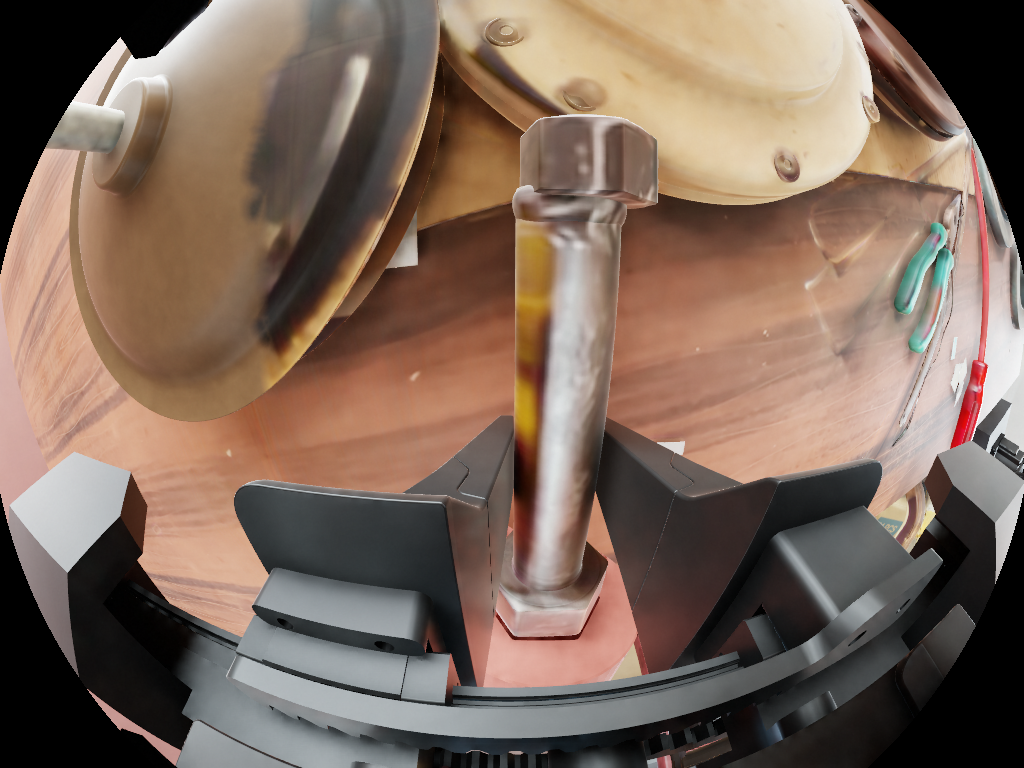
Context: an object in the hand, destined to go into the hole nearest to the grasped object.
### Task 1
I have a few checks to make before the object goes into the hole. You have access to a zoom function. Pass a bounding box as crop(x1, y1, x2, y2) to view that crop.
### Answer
crop(300, 120, 910, 730)
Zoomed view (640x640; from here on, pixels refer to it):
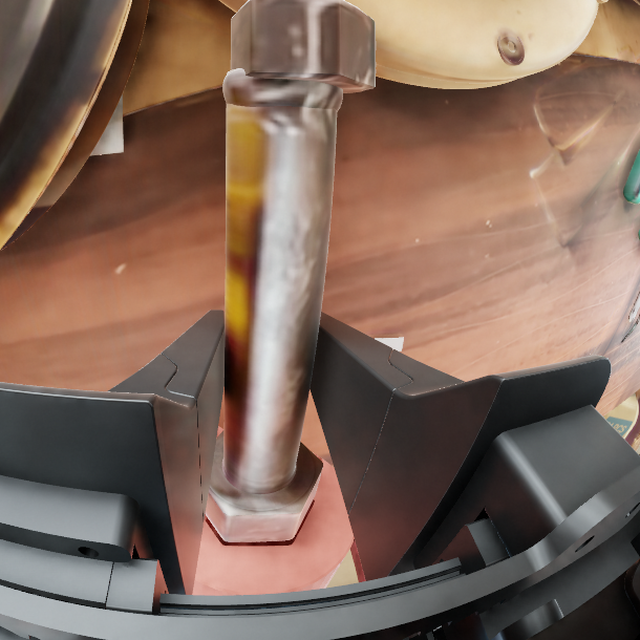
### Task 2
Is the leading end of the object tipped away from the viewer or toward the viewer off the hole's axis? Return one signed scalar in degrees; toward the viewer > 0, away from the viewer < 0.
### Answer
-4
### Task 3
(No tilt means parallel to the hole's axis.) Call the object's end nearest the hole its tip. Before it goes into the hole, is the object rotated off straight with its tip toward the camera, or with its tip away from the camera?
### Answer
It's rotated with its tip away from the camera.
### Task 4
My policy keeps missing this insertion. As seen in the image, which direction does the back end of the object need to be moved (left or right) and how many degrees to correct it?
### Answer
Right, 3 degrees
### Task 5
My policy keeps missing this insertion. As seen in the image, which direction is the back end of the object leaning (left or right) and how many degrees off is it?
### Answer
Left, 3 degrees
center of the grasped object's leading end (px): [255, 498]
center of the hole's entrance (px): [254, 502]
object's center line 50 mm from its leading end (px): [266, 394]
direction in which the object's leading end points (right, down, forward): [0.00, 0.93, 0.37]
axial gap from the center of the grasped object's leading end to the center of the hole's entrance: 0.22 cm
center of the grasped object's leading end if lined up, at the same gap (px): [255, 498]
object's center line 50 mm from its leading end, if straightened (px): [276, 387]
